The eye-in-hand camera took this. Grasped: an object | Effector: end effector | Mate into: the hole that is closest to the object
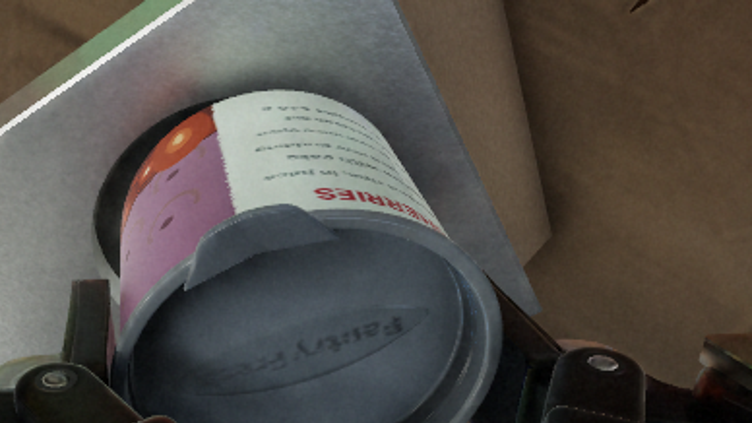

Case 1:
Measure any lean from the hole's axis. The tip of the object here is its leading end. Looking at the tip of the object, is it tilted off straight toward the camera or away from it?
Toward

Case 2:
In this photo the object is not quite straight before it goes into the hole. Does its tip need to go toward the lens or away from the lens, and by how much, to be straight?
Away from the lens, 2.6°

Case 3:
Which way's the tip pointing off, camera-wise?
Toward the camera.

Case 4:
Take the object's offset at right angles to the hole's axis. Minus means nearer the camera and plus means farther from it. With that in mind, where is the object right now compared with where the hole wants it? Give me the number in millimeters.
-5 mm

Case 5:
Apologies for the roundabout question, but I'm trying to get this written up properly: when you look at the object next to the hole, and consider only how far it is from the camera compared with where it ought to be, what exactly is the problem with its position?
It's too close to the camera

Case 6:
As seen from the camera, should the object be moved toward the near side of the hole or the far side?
far

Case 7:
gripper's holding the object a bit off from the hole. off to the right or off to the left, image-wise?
to the right

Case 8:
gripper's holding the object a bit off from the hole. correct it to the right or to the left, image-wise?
to the left

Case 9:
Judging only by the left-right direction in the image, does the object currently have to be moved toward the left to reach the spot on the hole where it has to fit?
Yes
